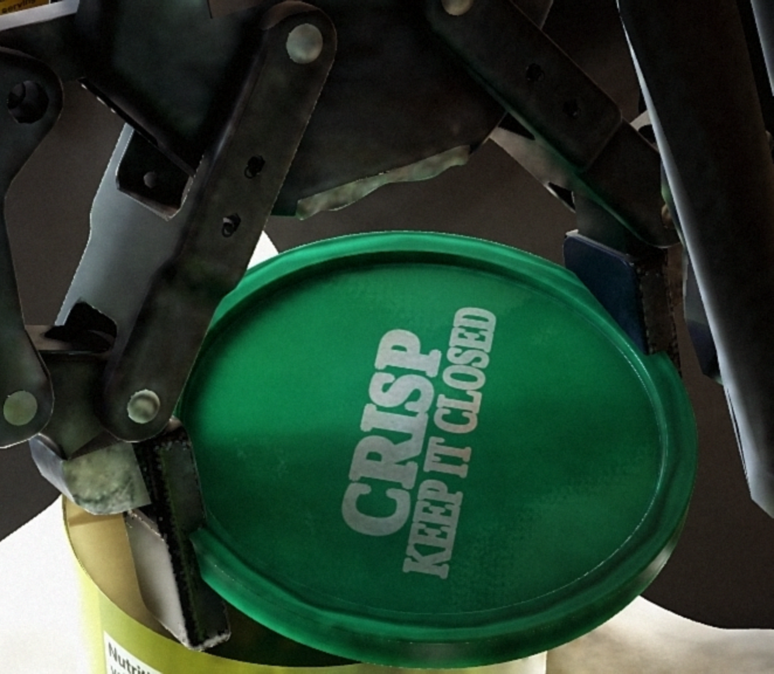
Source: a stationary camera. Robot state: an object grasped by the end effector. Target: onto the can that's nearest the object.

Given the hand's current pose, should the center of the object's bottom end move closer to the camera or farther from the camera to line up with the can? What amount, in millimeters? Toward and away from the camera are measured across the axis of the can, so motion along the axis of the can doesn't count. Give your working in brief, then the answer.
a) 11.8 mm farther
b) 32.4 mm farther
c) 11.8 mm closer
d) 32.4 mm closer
Bottom at [418, 451], can at [308, 490]
Gap along the axis ≈ 19.2 mm
Pushed straight on, it lands at [417, 539]
Its miss has a component of 48.7 px closer to the camera
Scale that way ≈ 4.11 px/mm
Offset = 48.7 / 4.11 = 11.8 mm
Answer: a
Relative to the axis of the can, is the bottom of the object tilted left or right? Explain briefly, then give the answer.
Bottom at [418, 451]
10 mm back along its center line: [423, 409]
If it were straight, that would be at [419, 404]
The difference has a component of 3.4 px right
At about 6.36 px/mm, that's 3.4 / 6.36 = 0.5 mm
Its top leans asin(0.5 / 10) = 3° that way, so its bottom points left
Answer: left
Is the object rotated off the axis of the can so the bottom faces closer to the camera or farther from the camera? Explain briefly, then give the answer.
If it were straight, the object would be seen about 48° from end-on
It's seen about 42° from end-on
Its top leans 48 - 42 = 6° closer to the camera, so its bottom points farther from the camera
Answer: farther
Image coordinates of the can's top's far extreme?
[312, 334]
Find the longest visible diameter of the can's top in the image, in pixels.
489
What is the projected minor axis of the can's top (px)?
331
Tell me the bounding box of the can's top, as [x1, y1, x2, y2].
[64, 336, 552, 668]
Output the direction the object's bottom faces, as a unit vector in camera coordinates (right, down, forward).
[-0.04, 0.70, 0.71]
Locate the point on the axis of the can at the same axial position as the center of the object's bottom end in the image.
[306, 403]
